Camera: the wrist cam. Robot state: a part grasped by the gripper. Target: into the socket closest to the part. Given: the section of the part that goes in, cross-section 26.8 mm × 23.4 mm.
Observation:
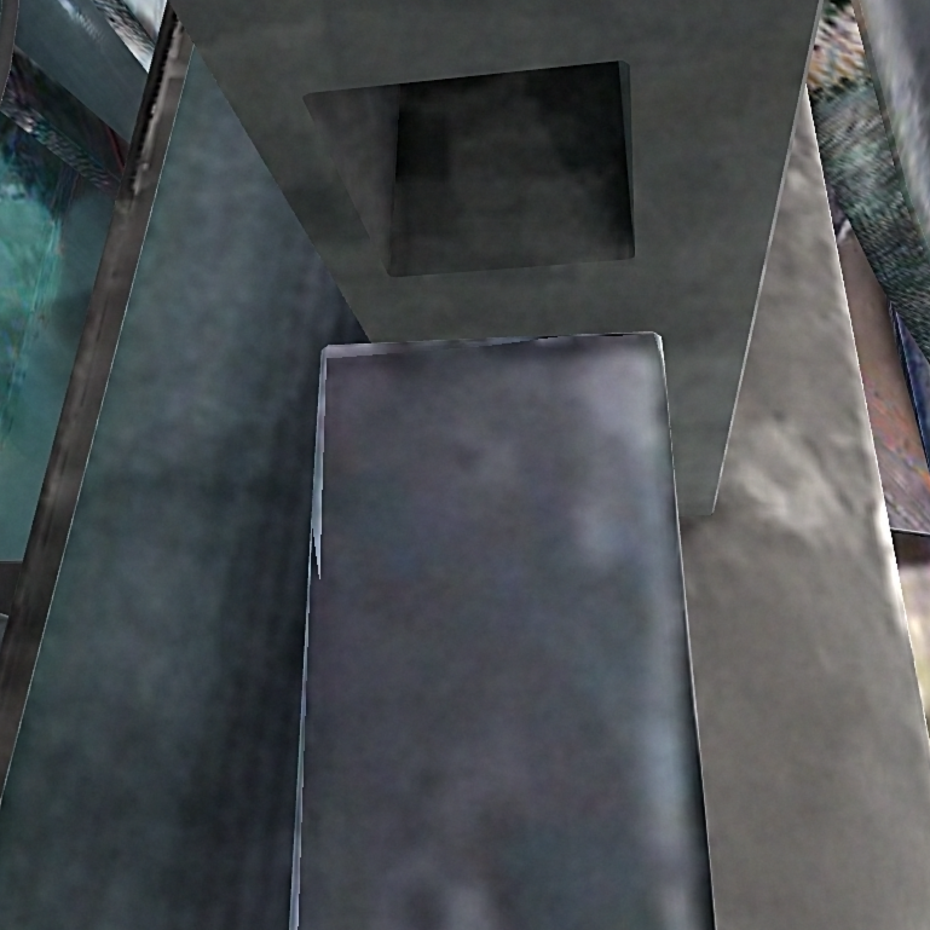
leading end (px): (488, 373)
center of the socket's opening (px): (489, 187)
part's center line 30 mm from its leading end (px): (494, 806)
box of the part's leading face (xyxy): [319, 329, 663, 405]
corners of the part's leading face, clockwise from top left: (319, 332), (663, 329), (604, 402), (365, 405)
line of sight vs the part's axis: 78°
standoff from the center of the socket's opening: 18 mm
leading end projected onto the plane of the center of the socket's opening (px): (488, 182)

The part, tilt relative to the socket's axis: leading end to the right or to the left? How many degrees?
left, 1°

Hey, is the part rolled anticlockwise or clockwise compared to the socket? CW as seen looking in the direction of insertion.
clockwise

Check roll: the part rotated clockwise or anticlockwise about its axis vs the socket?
clockwise

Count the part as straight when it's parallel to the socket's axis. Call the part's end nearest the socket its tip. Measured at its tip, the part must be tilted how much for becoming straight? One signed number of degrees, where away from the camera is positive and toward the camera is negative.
+13°

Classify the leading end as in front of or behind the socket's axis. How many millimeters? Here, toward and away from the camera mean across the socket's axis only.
in front, 1 mm

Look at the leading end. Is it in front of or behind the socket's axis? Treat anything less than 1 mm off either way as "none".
none

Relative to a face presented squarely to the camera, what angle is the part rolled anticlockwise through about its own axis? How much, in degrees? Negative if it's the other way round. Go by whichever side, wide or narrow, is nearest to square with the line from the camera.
-1
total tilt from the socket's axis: 13°
